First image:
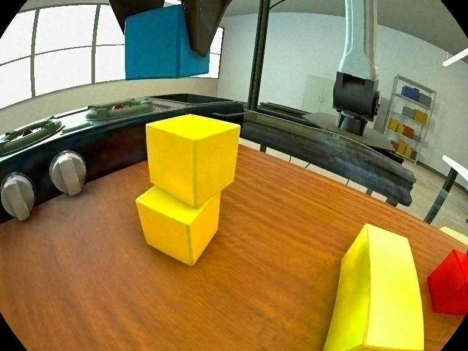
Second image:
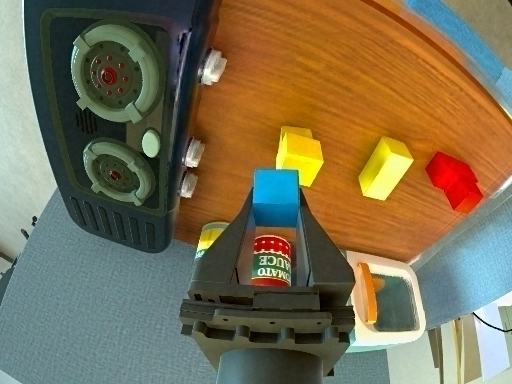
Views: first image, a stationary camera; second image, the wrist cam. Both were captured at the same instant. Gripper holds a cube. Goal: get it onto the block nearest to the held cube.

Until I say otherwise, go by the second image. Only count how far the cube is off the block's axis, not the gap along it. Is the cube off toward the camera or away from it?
toward

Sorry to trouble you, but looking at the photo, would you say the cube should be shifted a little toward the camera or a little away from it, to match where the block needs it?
away

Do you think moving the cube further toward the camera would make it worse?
Yes

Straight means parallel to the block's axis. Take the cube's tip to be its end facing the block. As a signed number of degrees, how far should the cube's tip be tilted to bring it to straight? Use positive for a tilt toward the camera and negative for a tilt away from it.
-5.9°

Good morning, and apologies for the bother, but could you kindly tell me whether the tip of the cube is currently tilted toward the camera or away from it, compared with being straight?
Toward

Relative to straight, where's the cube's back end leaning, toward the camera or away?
It's leaning away from the camera.

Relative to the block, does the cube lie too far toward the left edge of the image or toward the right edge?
It lies too far toward the left edge.

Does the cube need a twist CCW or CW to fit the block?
It needs a 15.4° twist CW.
